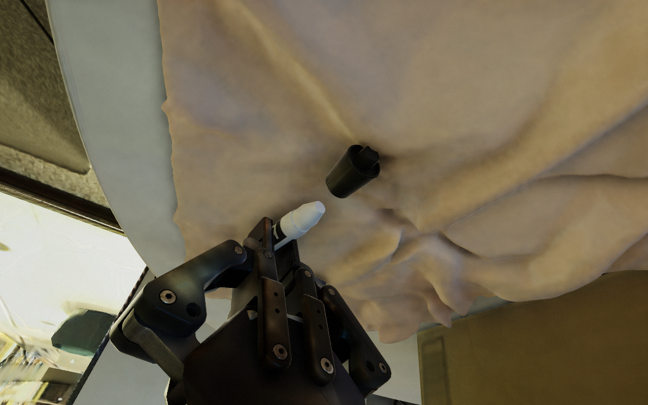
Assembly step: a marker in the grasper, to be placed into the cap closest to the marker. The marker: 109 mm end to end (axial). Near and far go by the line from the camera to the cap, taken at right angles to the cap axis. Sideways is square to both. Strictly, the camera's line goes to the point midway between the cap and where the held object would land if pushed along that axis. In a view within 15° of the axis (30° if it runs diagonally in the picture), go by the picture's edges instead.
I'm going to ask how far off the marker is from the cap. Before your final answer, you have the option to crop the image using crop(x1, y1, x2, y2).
crop(260, 150, 370, 260)
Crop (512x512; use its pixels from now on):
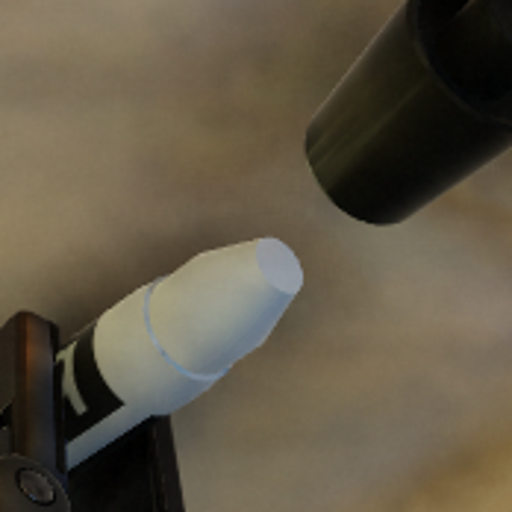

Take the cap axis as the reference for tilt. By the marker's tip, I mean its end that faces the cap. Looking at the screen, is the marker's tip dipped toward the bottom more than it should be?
Yes

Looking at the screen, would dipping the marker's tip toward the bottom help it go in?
No

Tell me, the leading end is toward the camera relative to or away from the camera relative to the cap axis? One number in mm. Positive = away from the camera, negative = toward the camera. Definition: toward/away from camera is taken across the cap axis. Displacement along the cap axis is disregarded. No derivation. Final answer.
2.3

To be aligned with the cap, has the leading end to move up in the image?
Yes

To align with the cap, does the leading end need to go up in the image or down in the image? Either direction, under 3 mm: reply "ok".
ok

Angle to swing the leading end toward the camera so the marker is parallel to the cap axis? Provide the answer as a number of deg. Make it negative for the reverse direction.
10

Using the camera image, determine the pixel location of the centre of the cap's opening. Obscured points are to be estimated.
(361, 166)

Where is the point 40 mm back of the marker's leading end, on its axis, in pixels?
(94, 393)

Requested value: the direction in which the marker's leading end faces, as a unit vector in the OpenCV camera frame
[0.67, -0.47, -0.57]

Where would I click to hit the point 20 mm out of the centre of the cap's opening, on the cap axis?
(272, 250)

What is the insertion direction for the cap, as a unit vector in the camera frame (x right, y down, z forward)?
[0.52, -0.48, -0.71]

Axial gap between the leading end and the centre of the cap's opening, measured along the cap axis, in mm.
23.2 mm

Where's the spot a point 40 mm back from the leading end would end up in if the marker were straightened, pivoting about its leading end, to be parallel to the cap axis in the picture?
(141, 391)

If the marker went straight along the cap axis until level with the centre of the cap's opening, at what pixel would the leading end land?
(383, 170)

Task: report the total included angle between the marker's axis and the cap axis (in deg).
12°
